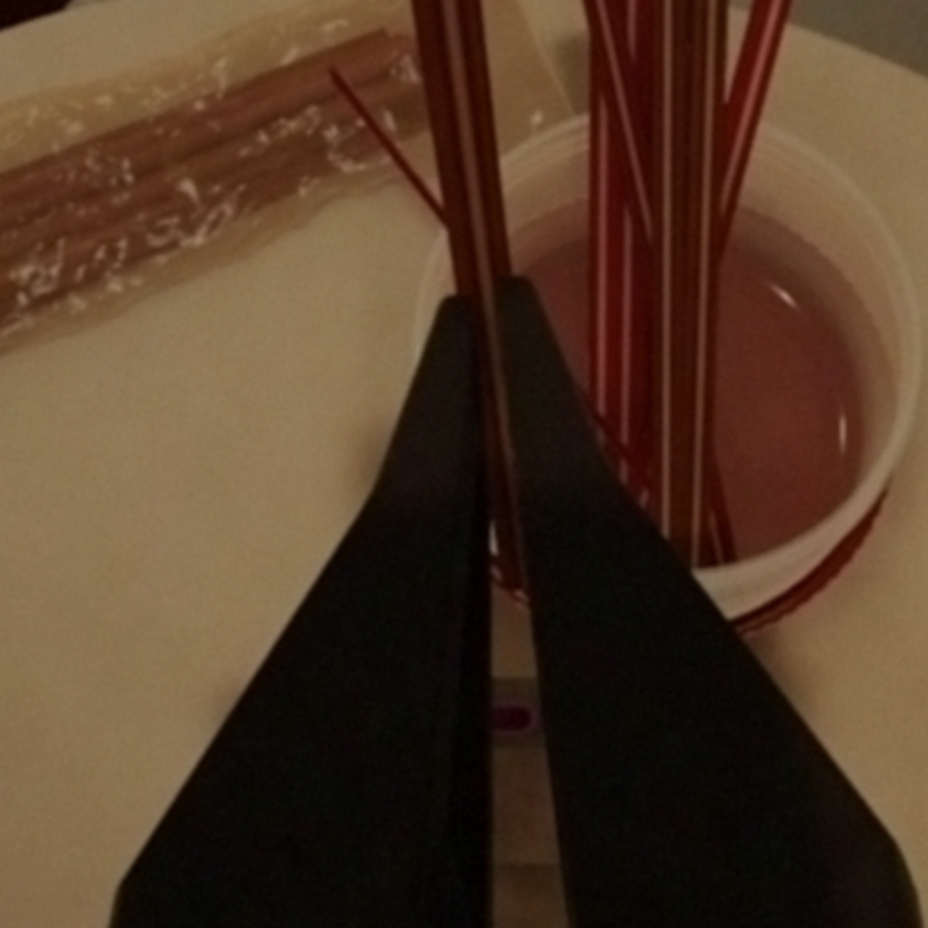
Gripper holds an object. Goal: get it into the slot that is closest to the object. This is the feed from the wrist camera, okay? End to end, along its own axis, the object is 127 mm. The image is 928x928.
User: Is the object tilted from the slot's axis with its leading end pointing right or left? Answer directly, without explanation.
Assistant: left
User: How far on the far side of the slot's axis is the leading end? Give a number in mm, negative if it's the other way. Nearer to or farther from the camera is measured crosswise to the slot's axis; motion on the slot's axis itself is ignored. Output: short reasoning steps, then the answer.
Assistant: Leading end at (524, 585), slot at (503, 718)
Gap along the axis ≈ 21.9 mm
Pushed straight in, it lands at (537, 654)
Its miss has a component of 55.5 px away from the camera
Scale that way ≈ 6.62 px/mm
Offset = 55.5 / 6.62 = 8.4 mm
Final answer: 8.4
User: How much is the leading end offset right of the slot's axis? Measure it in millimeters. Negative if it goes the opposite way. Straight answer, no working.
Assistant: 6.9
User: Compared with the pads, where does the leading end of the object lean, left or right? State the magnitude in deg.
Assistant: right, 1°
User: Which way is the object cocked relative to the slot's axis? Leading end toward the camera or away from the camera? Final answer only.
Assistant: toward
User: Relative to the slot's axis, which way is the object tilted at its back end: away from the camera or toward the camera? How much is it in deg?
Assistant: away, 4°
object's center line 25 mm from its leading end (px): (509, 477)
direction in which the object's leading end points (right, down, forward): [0.11, 0.68, 0.72]
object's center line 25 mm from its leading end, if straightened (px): (506, 490)
